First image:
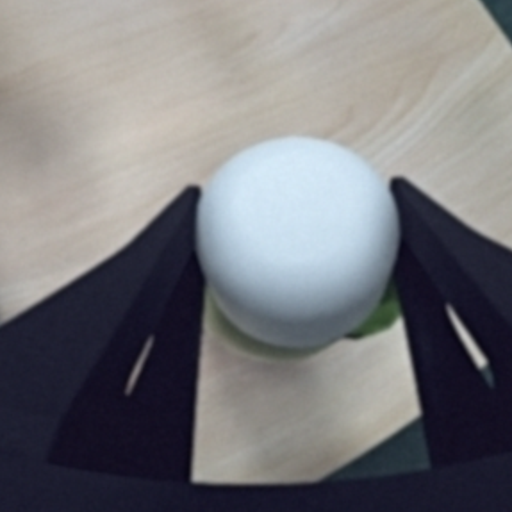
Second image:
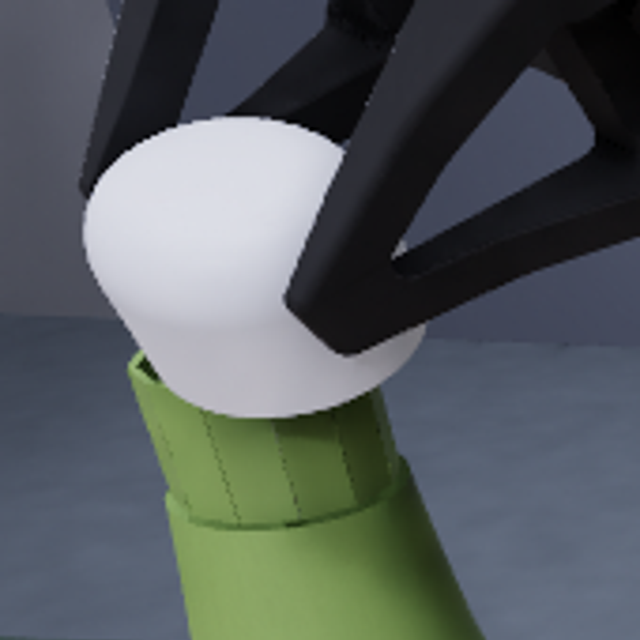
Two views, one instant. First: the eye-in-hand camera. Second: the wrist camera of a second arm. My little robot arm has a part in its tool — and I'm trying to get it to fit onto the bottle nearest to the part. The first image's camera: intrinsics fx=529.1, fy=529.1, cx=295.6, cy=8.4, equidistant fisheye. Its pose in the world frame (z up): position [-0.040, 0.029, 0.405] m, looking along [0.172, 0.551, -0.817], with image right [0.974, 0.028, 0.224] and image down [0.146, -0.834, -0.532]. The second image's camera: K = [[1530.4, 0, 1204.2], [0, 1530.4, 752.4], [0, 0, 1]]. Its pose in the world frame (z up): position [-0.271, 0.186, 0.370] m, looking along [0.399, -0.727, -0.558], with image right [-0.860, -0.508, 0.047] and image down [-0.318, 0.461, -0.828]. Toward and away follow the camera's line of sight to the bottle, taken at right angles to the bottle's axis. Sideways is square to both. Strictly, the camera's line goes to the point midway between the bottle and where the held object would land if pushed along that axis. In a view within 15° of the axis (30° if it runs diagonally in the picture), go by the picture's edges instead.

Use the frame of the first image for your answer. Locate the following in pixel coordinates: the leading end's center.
[297, 263]
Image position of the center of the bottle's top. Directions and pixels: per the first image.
[353, 271]
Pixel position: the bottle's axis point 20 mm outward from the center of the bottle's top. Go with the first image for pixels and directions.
[382, 263]
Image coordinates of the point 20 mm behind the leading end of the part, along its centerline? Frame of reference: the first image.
[297, 225]
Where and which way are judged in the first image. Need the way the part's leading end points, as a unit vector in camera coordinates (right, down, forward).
[0.00, 0.79, 0.62]
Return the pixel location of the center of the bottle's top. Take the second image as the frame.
[250, 352]
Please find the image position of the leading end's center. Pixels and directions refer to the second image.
[293, 327]
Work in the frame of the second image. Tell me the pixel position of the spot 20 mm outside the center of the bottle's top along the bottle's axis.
[215, 238]
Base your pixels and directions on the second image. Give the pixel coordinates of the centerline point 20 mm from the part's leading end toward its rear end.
[240, 229]
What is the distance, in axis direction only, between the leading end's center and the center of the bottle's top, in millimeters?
8.4
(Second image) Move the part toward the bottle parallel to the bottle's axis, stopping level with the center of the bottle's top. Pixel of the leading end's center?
[307, 374]
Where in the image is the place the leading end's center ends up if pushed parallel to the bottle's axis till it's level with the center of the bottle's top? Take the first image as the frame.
[290, 266]
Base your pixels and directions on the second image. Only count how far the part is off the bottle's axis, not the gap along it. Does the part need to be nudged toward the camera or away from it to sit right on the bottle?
Away from it
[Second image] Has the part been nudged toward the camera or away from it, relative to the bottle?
Toward it
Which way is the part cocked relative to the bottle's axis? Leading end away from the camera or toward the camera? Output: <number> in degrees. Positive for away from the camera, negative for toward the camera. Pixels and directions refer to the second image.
20.5
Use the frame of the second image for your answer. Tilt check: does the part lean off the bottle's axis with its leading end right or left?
right
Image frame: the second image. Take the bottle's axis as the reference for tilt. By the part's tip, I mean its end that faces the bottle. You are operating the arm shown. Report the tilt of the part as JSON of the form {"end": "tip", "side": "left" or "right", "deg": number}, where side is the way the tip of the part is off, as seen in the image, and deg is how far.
{"end": "tip", "side": "right", "deg": 10.0}
